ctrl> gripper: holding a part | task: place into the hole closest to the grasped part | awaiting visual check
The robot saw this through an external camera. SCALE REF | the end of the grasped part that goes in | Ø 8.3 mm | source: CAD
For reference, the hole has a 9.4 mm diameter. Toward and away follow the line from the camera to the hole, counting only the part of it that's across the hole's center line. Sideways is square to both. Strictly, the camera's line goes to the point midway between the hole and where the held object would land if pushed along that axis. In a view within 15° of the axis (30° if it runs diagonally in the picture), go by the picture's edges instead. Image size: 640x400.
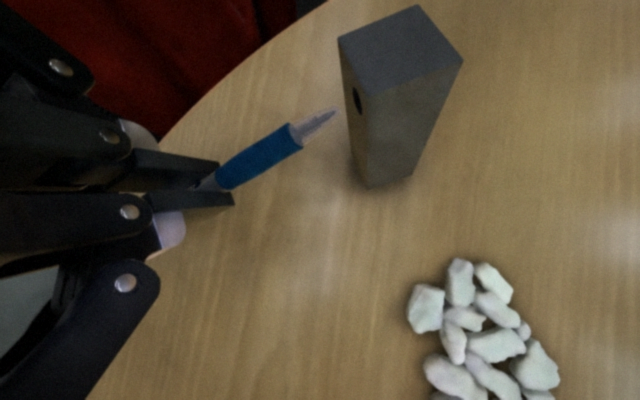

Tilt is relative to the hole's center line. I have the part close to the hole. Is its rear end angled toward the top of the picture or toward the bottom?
Bottom

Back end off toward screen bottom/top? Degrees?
Toward screen bottom, 11°

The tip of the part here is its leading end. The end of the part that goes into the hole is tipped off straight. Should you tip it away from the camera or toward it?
away

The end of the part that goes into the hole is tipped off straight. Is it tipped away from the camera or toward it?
toward
